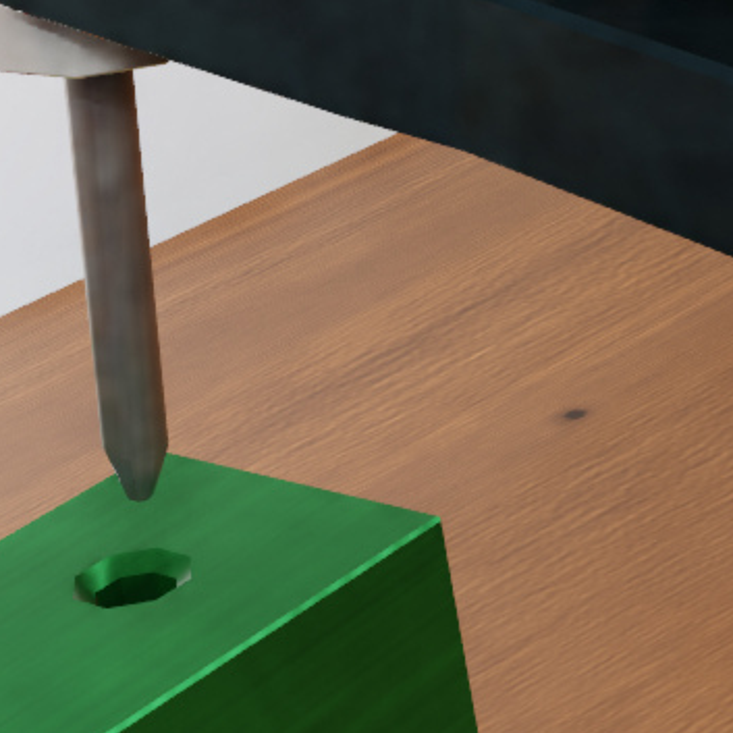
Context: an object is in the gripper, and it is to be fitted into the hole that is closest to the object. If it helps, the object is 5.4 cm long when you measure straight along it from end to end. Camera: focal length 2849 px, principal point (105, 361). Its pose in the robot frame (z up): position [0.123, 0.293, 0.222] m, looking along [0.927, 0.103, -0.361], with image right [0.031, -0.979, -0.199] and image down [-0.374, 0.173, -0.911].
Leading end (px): (140, 498)
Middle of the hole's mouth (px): (132, 577)
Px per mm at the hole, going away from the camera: 6.4
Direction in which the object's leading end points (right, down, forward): [0.09, 0.92, 0.39]
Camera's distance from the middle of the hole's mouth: 19.2 cm
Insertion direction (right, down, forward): [0.20, 0.91, 0.36]
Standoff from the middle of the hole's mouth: 4.5 mm
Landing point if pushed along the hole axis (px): (153, 557)
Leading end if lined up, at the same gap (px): (119, 517)
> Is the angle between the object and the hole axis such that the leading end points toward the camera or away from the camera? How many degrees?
Away, 2 degrees
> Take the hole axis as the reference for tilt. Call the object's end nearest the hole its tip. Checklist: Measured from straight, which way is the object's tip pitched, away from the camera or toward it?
The tip is pitched 2° away from the camera.
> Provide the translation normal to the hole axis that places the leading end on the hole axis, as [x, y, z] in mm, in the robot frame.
[-2.5, 1.4, 0.0]
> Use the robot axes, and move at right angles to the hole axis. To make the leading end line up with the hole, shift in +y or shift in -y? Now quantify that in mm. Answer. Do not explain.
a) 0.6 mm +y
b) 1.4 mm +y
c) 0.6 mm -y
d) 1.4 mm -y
b
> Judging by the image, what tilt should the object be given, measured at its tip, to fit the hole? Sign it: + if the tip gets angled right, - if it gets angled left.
6°
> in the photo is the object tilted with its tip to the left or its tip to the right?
left
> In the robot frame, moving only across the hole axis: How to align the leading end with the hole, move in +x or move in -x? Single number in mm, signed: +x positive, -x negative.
-2.5
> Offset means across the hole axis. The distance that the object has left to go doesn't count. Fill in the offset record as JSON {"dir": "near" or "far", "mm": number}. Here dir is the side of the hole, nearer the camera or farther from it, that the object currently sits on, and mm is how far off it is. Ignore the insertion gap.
{"dir": "far", "mm": 2.4}
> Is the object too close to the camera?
No.
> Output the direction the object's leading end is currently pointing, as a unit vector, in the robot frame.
[0.02, 0.11, -0.99]
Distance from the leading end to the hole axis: 2.9 mm
